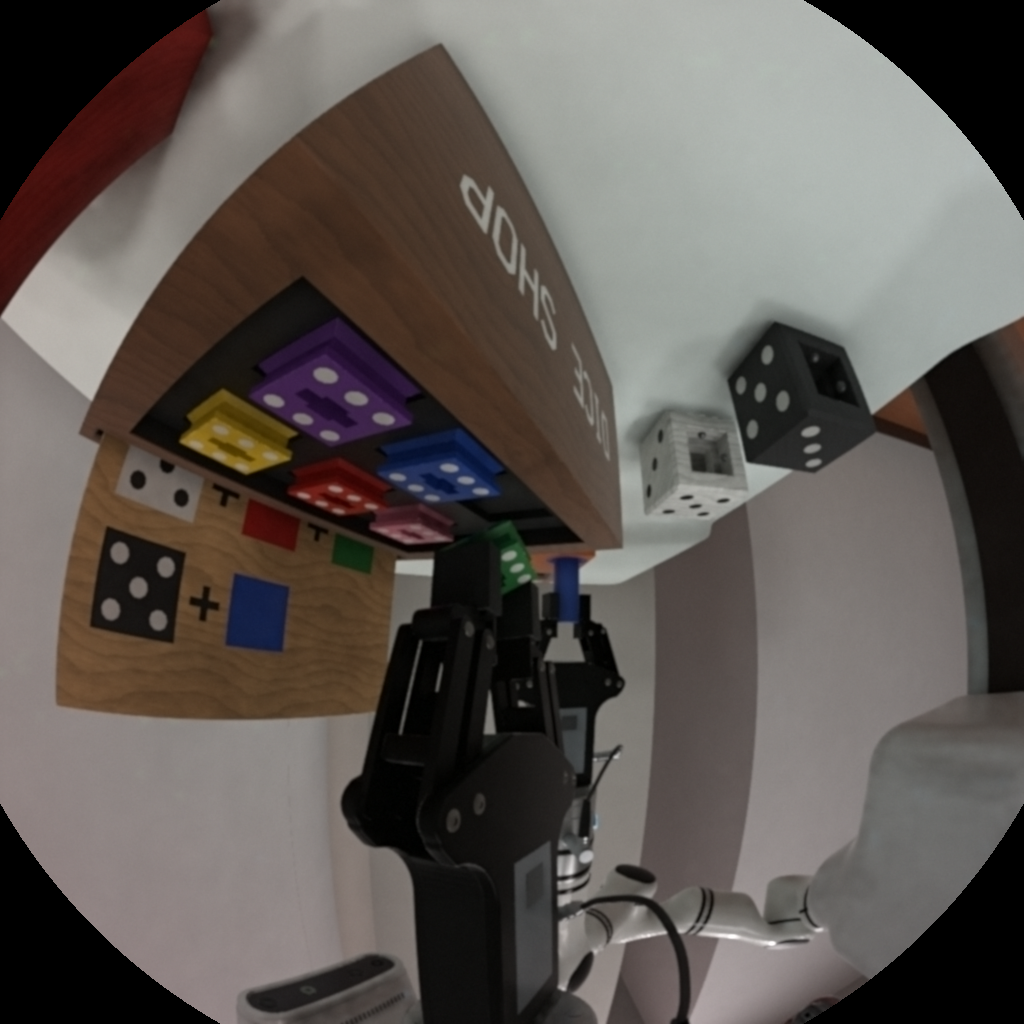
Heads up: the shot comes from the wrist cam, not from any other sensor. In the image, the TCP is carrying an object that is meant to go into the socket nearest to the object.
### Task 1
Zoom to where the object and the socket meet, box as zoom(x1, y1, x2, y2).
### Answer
zoom(350, 390, 610, 650)
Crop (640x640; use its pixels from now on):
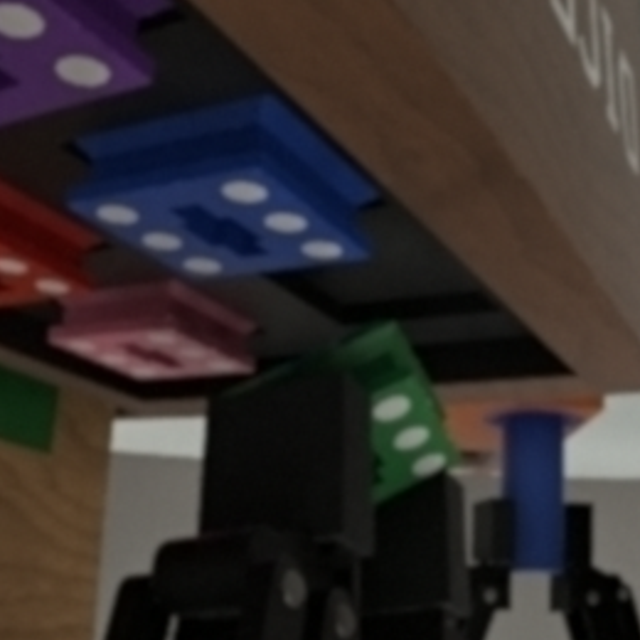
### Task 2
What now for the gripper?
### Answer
Swing the object's back end 19 degrees to the left and 23 degrees further from the camera, pivoting on its leading end. Turn it 9 degrees anticlockwise, as seen from its back end. Move the object 7 mm to the right and 8 mm further from the camera. Then push it straight in.
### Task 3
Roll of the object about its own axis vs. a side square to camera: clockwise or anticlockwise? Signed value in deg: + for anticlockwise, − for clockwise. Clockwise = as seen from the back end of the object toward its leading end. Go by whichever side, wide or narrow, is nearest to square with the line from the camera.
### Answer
10
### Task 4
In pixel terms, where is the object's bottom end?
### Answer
[329, 398]
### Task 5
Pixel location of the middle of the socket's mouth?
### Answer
[382, 291]
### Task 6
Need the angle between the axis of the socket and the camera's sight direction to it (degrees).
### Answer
71
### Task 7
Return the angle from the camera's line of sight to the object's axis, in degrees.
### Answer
56
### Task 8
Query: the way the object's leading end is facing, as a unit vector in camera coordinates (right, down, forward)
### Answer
[-0.31, -0.72, 0.62]
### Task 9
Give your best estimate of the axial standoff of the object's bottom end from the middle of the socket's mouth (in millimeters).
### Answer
18
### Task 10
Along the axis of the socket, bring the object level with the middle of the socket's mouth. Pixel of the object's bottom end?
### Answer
[337, 269]
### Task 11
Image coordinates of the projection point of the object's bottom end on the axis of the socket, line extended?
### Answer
[376, 413]
